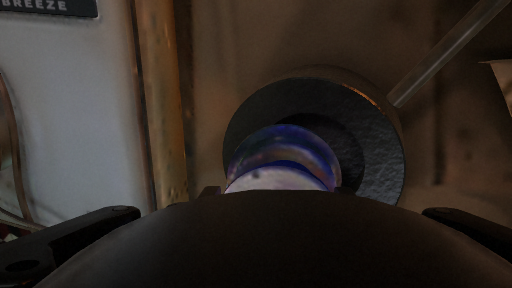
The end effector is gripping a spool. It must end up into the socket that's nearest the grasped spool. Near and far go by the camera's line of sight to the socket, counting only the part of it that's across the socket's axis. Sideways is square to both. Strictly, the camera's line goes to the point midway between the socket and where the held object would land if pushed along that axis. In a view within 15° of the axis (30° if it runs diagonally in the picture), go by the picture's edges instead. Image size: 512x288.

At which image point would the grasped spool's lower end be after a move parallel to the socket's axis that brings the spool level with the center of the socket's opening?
(289, 167)

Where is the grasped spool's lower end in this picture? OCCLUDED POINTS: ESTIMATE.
(281, 182)

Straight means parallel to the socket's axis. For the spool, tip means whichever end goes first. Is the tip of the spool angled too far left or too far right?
Too far left

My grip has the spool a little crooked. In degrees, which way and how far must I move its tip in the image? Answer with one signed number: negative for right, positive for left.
-10°

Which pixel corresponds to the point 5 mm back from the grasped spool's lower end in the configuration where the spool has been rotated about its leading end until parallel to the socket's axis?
(279, 187)

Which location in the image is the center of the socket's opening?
(307, 168)

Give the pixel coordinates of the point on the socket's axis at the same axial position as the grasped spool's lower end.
(300, 183)

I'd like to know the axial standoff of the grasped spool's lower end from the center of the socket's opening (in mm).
18.2 mm

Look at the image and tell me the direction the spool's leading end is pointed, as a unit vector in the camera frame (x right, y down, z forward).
[0.07, -0.26, 0.96]

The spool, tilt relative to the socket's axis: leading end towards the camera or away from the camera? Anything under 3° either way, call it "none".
Away

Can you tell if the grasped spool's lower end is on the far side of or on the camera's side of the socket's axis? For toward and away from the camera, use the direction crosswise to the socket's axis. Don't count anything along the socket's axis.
Far side

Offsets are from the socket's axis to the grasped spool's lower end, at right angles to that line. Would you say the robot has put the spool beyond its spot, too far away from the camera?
Yes
